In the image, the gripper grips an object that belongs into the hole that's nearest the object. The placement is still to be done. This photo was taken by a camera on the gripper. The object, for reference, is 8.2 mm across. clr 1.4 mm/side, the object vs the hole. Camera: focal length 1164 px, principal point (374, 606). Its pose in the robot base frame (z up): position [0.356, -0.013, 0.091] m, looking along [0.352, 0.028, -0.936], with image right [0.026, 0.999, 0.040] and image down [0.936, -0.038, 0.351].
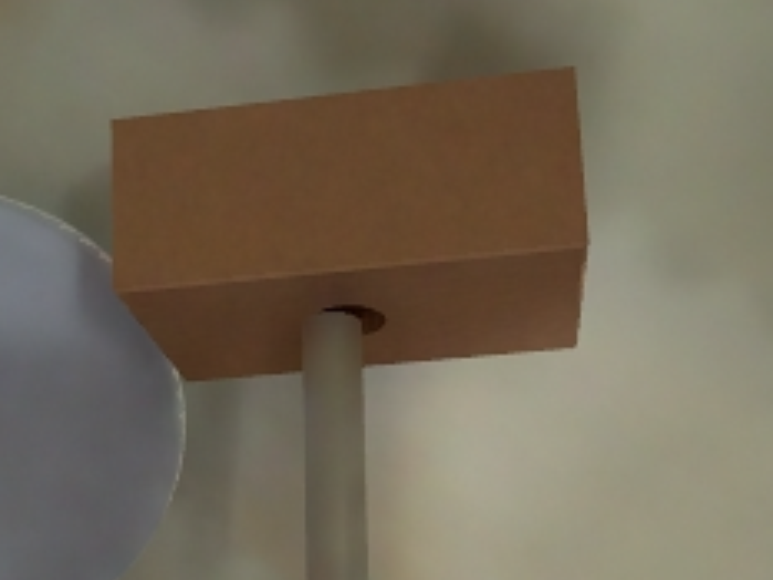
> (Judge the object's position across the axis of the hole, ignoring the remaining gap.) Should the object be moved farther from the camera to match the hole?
Yes
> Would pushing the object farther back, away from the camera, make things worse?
No
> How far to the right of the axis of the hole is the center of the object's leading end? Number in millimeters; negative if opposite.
-2
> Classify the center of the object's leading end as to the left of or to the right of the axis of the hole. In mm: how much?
Left, 2 mm
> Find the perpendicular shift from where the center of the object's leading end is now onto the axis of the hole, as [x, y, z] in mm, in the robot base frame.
[3.1, 2.3, -5.2]
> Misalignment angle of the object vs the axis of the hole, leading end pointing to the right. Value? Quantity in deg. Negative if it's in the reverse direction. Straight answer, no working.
1
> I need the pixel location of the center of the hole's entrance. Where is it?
(347, 321)
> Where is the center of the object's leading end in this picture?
(331, 324)
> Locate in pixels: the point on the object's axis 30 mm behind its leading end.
(336, 535)
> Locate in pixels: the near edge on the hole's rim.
(347, 305)
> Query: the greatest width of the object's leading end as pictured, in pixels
60 px
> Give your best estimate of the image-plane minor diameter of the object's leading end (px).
25 px
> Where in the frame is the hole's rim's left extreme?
(308, 323)
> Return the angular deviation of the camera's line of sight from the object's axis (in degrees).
66°
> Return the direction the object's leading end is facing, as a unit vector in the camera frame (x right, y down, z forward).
[-0.03, -0.98, 0.18]
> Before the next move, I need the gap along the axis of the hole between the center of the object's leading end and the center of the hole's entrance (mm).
3 mm
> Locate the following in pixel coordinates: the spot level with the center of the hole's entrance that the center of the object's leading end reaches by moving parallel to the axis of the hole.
(331, 304)
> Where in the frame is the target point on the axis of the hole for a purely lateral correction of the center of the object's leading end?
(348, 341)
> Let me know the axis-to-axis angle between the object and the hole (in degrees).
1°
